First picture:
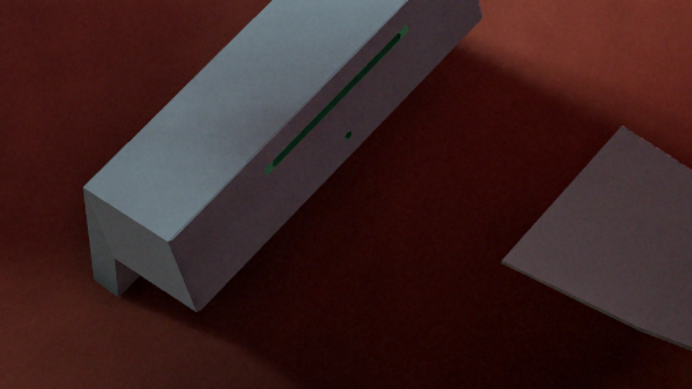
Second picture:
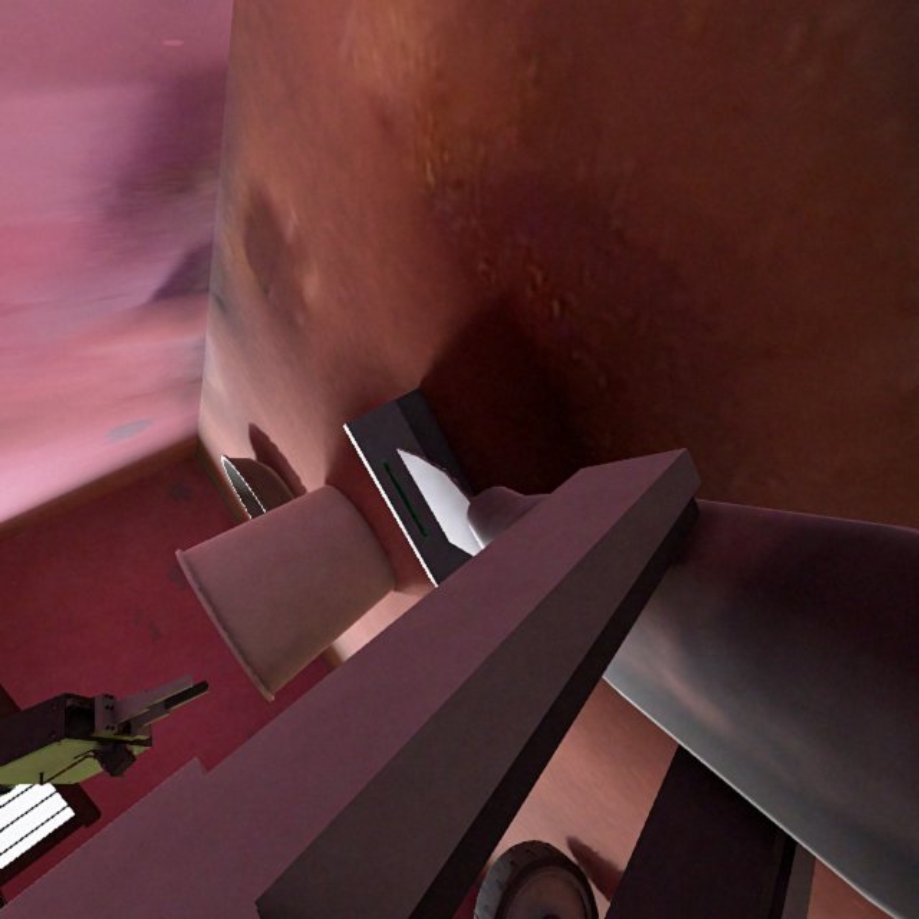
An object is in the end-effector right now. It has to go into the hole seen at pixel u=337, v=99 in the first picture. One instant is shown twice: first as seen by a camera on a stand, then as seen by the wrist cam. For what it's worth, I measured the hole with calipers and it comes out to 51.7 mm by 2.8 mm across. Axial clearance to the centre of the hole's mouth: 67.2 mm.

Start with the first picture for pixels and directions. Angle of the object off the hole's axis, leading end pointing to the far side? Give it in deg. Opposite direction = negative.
-0.3
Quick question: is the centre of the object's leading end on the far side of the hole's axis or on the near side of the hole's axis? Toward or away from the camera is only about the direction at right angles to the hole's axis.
Far side
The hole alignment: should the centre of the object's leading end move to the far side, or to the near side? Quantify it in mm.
6.4 mm to the near side
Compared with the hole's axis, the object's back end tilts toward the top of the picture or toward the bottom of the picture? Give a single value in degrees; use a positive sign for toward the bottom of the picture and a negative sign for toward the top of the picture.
-0.3
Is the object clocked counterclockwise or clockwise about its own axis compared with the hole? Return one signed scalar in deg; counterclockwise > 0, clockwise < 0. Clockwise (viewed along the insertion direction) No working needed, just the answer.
0.8
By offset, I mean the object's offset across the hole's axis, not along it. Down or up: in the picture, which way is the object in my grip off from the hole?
up
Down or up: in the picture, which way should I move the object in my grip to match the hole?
down
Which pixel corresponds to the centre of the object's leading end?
(562, 193)
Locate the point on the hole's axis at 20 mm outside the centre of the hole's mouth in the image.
(394, 132)
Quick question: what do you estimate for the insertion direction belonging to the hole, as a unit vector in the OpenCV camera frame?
[-0.74, -0.45, 0.50]
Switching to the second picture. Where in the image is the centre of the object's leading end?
(424, 495)
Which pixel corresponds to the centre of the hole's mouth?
(405, 500)
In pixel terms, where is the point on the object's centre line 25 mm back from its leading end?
(437, 502)
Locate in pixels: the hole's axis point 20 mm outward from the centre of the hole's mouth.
(411, 504)
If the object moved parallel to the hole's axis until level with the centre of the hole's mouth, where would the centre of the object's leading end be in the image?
(401, 484)
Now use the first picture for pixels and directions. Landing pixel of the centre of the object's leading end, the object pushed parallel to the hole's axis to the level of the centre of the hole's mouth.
(363, 79)
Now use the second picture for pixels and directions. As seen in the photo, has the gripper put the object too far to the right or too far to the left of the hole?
It has put it too far to the left.
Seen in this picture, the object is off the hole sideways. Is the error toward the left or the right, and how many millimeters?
Toward the left, 2.8 mm
